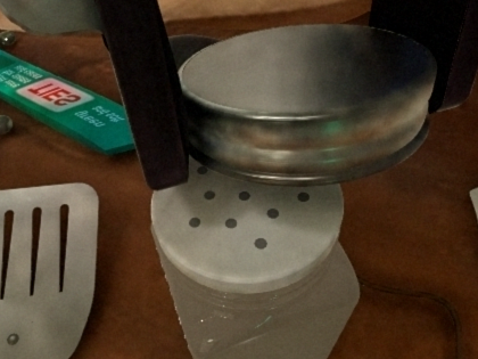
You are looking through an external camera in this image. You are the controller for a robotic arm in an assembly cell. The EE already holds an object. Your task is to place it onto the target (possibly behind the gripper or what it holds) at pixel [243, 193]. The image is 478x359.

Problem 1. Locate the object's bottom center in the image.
[293, 118]
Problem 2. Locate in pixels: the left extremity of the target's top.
[150, 191]
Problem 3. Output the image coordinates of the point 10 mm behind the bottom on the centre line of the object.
[295, 66]
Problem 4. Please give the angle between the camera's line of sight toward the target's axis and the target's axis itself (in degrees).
38°
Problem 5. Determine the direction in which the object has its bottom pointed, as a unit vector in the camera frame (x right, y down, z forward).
[0.15, 0.78, 0.61]
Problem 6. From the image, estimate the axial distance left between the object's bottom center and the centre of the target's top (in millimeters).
11.3 mm
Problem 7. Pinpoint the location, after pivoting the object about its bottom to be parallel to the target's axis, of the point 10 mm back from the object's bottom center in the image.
[298, 73]
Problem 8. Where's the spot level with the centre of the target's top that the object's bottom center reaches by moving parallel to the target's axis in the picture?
[289, 159]
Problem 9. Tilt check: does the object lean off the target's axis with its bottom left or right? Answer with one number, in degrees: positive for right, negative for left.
+3
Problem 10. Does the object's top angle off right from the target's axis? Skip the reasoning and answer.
No
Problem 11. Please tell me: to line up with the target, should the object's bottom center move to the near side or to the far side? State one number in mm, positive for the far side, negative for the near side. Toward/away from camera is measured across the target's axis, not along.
-9.8
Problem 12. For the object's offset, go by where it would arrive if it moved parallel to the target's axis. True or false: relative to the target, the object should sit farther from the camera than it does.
False
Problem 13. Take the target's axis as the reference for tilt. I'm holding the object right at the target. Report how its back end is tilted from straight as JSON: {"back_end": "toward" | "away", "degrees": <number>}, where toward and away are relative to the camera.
{"back_end": "away", "degrees": 14}
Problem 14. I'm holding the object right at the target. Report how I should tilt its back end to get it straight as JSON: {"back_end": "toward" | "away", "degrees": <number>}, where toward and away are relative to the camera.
{"back_end": "toward", "degrees": 14}
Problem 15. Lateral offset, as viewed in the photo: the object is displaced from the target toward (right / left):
Right
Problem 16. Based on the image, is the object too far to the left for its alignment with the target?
No
